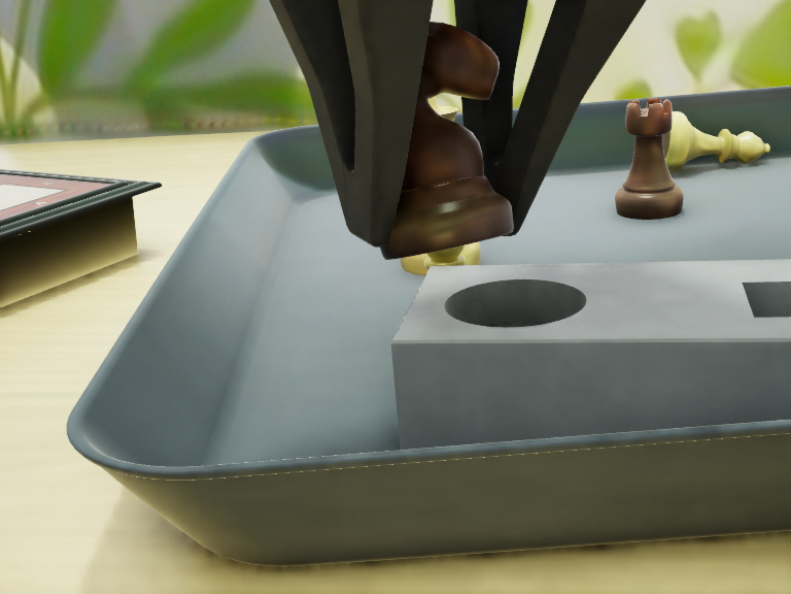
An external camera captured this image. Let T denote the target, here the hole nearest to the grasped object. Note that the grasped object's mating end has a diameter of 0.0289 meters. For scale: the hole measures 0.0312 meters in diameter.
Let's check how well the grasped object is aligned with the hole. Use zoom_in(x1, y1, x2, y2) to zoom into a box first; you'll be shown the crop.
zoom_in(280, 0, 680, 400)
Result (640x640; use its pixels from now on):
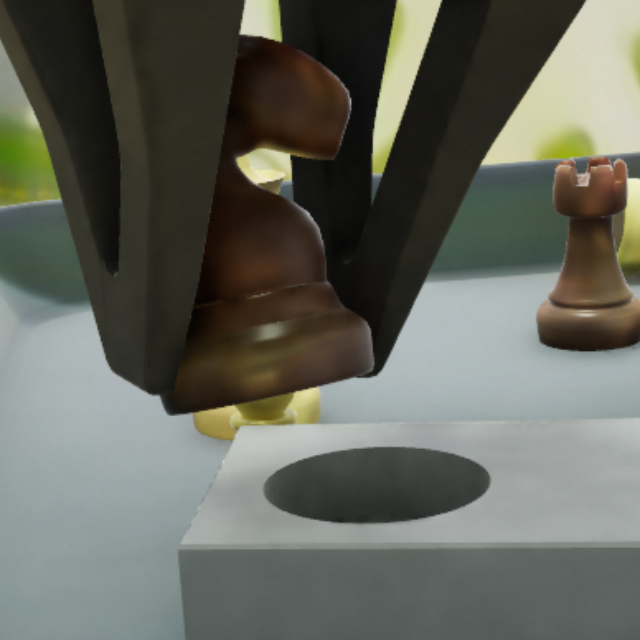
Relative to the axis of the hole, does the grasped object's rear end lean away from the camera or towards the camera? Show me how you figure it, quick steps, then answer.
If it were straight, the grasped object would be seen about 74° from end-on
It's seen about 88° from end-on
Its rear end leans 88 - 74 = 14° away from the camera, so its bottom points towards the camera
Answer: away
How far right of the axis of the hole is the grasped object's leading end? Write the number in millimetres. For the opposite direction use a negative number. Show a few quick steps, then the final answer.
Bottom at [270, 393], hole at [375, 482]
Gap along the axis ≈ 16.2 mm
Pushed straight in, it lands at [277, 509]
Its miss has a component of 99.3 px left
Scale that way ≈ 7.38 px/mm
Offset = 99.3 / 7.38 = 13.5 mm
Answer: -13.5
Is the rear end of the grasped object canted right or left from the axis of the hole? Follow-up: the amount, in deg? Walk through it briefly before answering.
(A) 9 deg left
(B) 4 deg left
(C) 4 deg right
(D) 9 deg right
Bottom at [270, 393]
30 mm back along its center line: [221, 167]
If it were straight, that would be at [254, 163]
The difference has a component of 35.7 px left
At about 7.85 px/mm, that's 35.7 / 7.85 = 4.5 mm
Its rear end leans asin(4.5 / 30) = 9° that way, so its bottom points right
Answer: A
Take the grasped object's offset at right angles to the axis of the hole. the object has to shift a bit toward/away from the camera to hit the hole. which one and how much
away, 8.5 mm
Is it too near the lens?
Yes
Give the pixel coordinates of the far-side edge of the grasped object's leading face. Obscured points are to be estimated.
[276, 387]
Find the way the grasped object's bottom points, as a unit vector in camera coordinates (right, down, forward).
[0.21, 0.97, 0.08]
